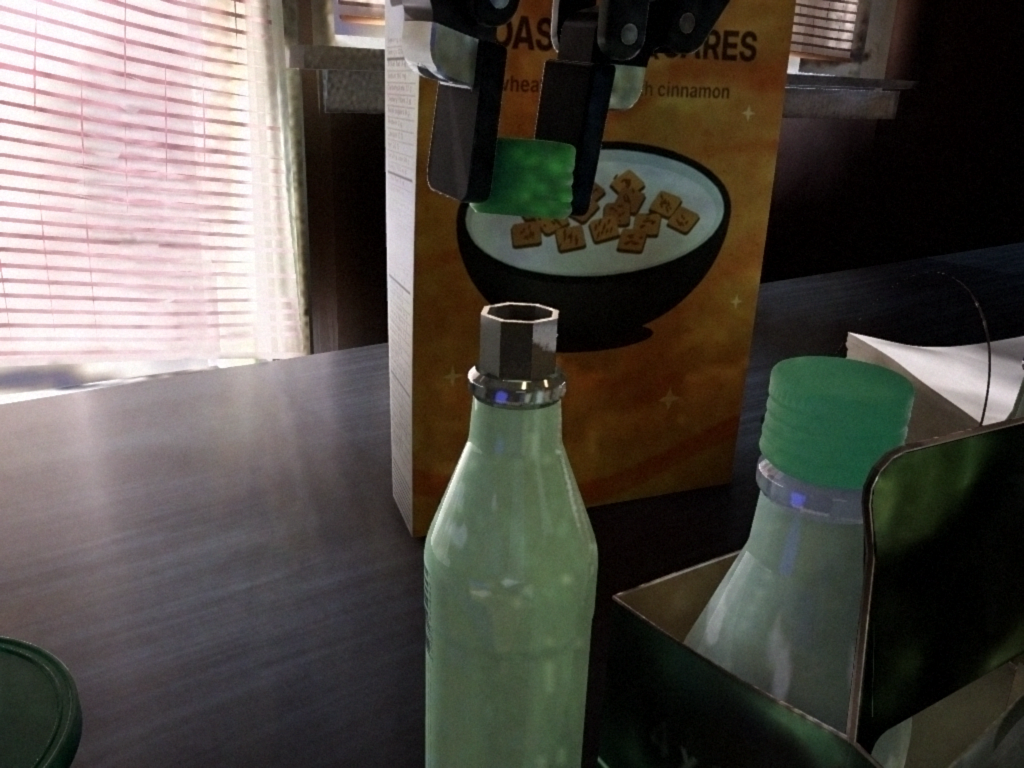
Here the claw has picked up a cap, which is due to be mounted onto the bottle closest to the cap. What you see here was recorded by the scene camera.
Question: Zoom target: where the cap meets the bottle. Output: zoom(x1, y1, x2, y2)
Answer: zoom(330, 130, 620, 420)
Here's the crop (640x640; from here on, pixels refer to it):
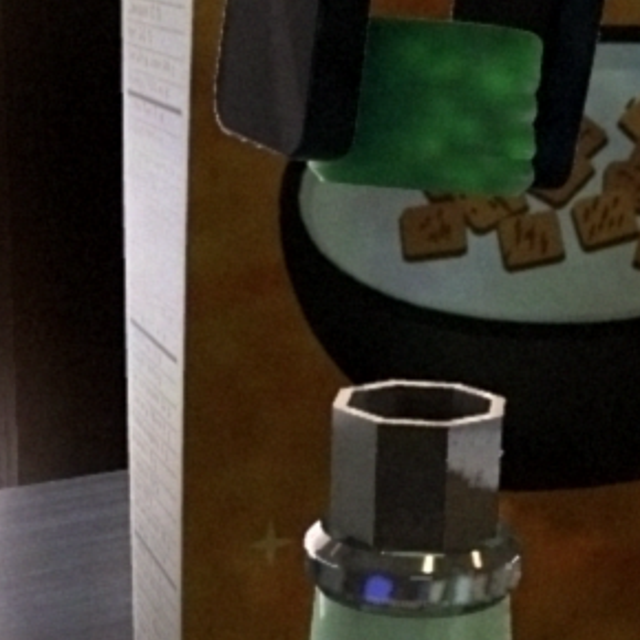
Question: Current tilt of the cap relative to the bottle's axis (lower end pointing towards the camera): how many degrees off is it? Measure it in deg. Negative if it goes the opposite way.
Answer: +7
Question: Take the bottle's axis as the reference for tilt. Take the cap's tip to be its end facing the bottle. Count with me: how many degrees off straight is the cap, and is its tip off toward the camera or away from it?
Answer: 7 degrees, toward the camera.
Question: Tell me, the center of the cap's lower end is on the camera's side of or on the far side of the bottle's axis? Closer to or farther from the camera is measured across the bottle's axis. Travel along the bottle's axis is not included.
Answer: far side
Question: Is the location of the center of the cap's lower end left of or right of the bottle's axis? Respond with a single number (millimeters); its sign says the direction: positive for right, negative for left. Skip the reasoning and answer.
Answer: -1.0
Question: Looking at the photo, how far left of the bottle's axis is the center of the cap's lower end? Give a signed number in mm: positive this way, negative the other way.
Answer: +1.0
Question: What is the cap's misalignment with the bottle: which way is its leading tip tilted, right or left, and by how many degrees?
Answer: Left, 2 degrees
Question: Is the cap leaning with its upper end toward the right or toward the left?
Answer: Its upper end is leaning toward the right.
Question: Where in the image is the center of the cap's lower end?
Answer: (419, 189)
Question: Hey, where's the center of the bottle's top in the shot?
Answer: (420, 402)
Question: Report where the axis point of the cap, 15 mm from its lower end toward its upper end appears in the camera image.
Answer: (429, 54)
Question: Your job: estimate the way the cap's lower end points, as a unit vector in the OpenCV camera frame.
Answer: [-0.08, 0.97, 0.21]
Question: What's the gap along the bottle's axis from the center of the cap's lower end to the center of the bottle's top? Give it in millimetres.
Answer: 23.0 mm
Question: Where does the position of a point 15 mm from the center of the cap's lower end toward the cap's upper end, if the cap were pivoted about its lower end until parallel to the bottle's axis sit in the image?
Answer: (424, 54)
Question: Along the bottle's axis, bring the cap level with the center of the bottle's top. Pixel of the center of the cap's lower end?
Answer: (412, 383)
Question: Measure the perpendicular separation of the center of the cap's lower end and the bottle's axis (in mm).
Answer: 8.8 mm
